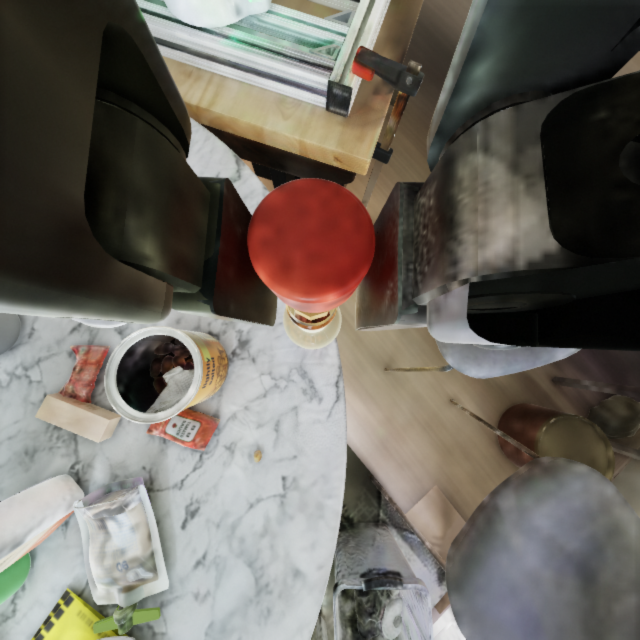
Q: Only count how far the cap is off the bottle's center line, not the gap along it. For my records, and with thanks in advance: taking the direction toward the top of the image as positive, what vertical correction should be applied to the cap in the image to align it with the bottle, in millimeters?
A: +2 mm

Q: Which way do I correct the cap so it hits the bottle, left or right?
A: left

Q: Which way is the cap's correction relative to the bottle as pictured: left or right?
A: Left
